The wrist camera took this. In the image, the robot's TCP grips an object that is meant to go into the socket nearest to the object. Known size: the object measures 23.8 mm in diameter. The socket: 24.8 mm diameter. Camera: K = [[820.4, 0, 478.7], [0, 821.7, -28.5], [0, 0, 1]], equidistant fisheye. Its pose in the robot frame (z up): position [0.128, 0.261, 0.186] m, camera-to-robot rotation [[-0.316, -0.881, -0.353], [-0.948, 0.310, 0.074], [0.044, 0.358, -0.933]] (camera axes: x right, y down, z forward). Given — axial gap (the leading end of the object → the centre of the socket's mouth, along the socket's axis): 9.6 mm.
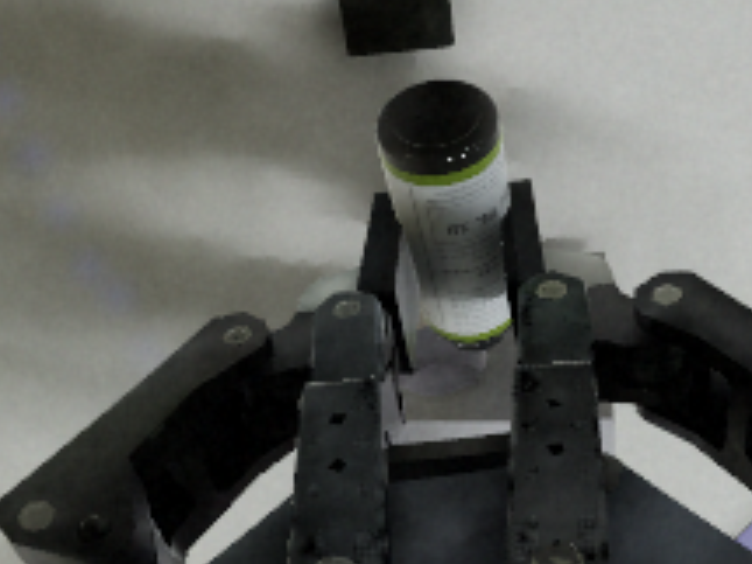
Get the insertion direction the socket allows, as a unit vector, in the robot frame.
[-0.98, 0.21, 0.00]

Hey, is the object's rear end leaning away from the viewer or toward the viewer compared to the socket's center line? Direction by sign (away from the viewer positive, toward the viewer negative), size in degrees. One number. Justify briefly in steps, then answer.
If it were straight, the object would be seen about 44° from end-on
It's seen about 35° from end-on
Its rear end leans 44 - 35 = 9° toward the viewer, so its leading end points away from the viewer
Answer: -9

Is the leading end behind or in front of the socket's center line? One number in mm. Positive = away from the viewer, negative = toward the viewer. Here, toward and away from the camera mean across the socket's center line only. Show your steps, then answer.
Leading end at x=476, y=324, socket at x=437, y=358
Gap along the axis ≈ 9.6 mm
Pushed straight in, it lands at x=480, y=350
Its miss has a component of 0.8 px away from the viewer
Scale that way ≈ 2.84 px/mm
Offset = 0.8 / 2.84 = 0.3 mm
Answer: 0.3

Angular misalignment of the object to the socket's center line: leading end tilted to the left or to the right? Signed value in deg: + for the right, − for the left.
2

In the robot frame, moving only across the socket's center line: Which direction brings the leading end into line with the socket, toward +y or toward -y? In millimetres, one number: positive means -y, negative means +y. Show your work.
Move to the right ≈ -10.9 mm, along [-0.21, -0.97, -0.11]
Move away from the viewer ≈ -0.3 mm, along [0.02, 0.11, -0.99]
y: -10.9 × -0.97 + -0.3 × 0.11 = 10.5 mm
Answer: -10.5

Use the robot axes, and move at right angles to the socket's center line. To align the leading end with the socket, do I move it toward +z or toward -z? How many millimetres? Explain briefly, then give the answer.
Move to the right ≈ -10.9 mm, along [-0.21, -0.97, -0.11]
Move away from the viewer ≈ -0.3 mm, along [0.02, 0.11, -0.99]
z: -10.9 × -0.11 + -0.3 × -0.99 = 1.5 mm
Answer: +z, 1.5 mm
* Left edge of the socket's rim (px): x=389, y=366
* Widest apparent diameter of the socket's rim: 98 px
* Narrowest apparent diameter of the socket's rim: 70 px
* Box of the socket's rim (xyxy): [389, 324, 486, 395]
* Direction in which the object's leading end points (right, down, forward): [0.11, 0.85, 0.52]
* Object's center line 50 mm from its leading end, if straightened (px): x=450, y=160
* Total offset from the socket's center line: 10.9 mm
